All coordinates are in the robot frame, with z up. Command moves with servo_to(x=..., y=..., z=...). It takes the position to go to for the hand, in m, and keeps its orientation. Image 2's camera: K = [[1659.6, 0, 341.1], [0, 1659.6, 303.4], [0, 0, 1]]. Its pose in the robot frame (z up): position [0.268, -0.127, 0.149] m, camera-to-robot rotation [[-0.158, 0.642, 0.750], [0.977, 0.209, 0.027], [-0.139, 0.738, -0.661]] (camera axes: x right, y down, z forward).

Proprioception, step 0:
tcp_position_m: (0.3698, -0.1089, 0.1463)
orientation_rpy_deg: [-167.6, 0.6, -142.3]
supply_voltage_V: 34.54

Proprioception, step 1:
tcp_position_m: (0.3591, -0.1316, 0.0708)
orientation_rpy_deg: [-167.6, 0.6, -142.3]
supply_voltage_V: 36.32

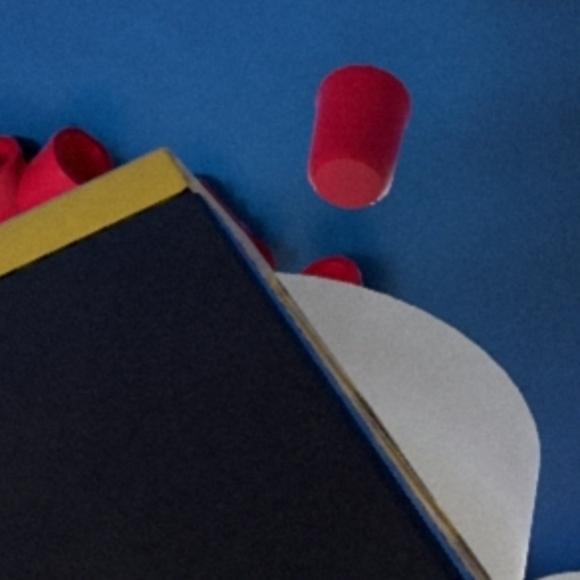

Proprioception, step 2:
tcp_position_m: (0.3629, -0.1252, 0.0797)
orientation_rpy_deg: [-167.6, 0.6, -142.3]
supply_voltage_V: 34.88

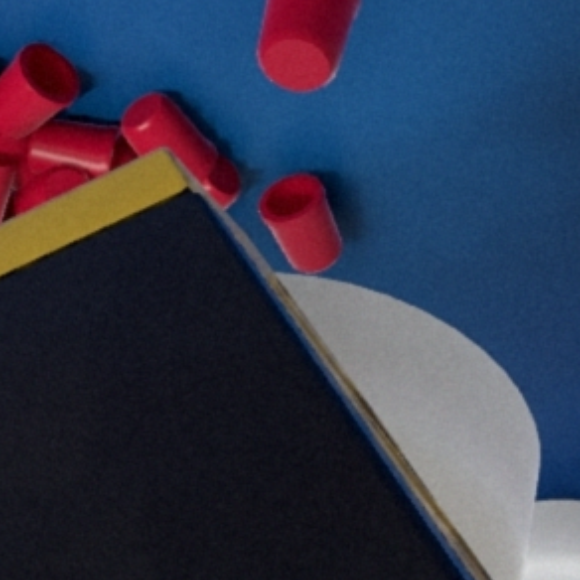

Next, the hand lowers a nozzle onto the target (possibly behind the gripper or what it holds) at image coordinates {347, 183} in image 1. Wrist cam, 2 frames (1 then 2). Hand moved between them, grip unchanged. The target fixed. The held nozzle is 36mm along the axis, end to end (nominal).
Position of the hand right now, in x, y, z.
(0.3629, -0.1252, 0.0797)
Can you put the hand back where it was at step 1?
servo_to(x=0.3591, y=-0.1316, z=0.0708)
